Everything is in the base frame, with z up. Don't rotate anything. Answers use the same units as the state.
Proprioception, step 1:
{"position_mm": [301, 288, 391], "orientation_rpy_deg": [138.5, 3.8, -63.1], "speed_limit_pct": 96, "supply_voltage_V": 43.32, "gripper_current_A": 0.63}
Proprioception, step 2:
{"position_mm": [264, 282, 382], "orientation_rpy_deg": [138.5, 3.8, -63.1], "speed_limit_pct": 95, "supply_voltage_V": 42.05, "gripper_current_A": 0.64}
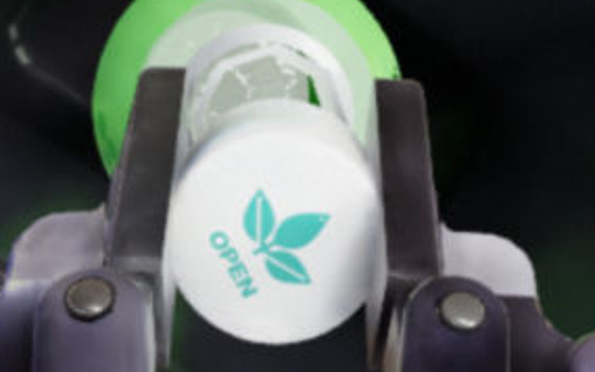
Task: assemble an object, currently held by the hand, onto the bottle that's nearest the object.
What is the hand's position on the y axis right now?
282 mm
